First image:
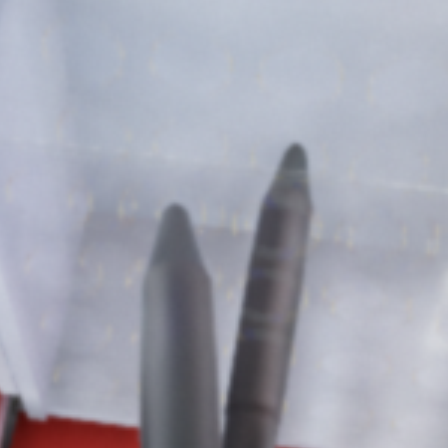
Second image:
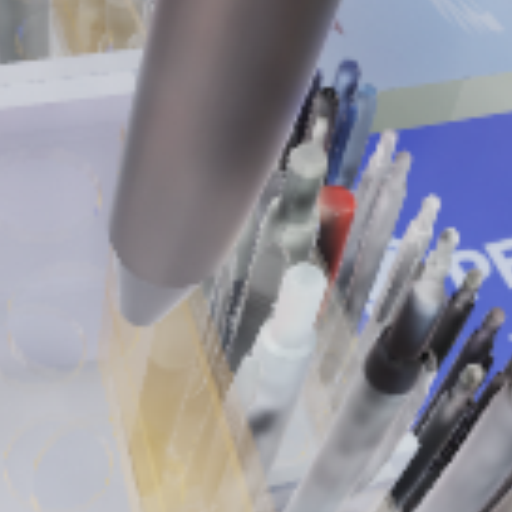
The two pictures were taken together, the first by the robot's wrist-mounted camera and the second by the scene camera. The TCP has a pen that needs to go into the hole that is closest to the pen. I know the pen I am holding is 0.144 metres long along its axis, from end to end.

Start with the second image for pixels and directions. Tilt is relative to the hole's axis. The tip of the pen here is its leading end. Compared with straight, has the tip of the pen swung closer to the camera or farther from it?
farther

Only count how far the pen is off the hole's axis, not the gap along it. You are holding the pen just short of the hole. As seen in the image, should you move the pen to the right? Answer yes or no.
No

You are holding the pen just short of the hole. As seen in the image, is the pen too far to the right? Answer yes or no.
Yes

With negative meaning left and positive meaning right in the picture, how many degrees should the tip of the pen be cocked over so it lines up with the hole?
5°

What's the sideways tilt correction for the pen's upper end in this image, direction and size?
Left, 5°
